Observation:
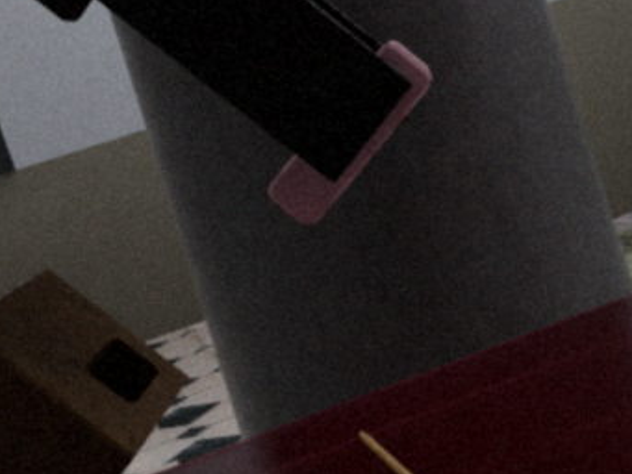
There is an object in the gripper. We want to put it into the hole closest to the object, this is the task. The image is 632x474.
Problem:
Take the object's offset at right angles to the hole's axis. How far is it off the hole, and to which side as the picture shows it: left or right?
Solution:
4.4 mm to the right
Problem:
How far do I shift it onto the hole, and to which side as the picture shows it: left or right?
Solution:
4.4 mm to the left
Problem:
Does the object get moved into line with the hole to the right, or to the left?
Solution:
left
